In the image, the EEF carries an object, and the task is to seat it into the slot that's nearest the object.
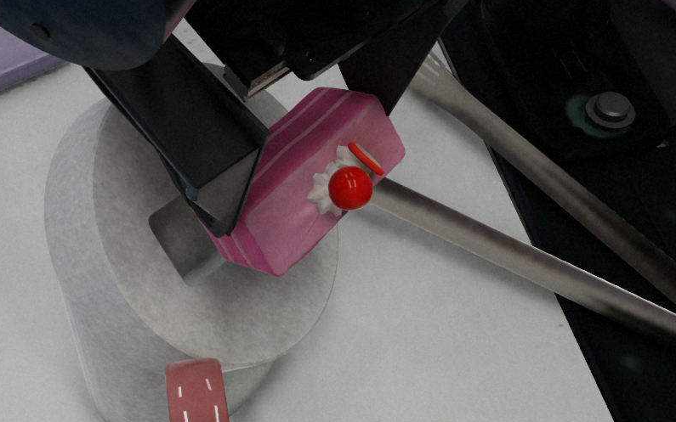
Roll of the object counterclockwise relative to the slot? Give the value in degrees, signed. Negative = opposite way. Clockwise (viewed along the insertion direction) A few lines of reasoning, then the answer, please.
Across its leading end, its midline runs from [205, 232] to [335, 112]
Matched to the slot, that would run from [197, 217] to [341, 126]
So it's rolled about 10° counterclockwise
=> 10
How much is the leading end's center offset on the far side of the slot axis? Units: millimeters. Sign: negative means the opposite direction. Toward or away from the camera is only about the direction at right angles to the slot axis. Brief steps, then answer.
Leading end at [272, 170], slot at [226, 210]
Gap along the axis ≈ 36.5 mm
Pushed straight in, it lands at [209, 196]
Its miss has a component of 10.5 px to the near side
Scale that way ≈ 1.99 px/mm
Offset = 10.5 / 1.99 = 5.3 mm
=> -5.3
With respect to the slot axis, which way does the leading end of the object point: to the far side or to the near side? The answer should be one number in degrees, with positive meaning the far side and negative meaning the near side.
13
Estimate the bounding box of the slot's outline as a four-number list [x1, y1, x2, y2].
[144, 135, 297, 291]
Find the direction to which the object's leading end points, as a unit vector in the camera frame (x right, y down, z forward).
[-0.57, -0.17, 0.80]
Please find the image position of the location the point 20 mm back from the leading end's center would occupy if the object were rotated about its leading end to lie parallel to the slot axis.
[311, 153]
